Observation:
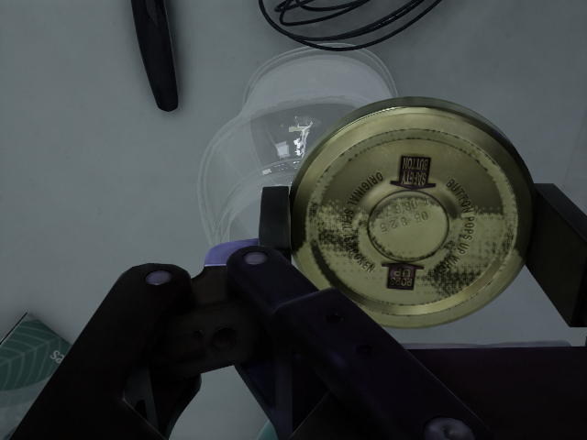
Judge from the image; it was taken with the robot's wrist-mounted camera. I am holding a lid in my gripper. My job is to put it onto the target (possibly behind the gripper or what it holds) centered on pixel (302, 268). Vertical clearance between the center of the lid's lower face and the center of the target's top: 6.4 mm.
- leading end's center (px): (406, 213)
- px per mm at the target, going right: 3.2
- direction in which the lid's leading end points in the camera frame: [0.10, -0.42, 0.90]
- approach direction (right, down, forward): [0.08, -0.43, 0.90]
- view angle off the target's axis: 30.8°
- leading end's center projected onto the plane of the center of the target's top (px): (404, 204)
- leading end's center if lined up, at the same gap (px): (301, 279)
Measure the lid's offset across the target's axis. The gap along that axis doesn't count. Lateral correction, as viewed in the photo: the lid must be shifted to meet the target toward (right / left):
Left
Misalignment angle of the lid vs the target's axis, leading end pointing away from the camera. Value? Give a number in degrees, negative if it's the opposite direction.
0.7
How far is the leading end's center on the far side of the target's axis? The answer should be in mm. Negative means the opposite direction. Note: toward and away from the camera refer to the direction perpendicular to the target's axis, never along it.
-22
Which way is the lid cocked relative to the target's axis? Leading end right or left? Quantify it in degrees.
right, 1.1°
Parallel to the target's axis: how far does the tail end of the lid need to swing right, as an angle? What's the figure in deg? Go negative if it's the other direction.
1.1
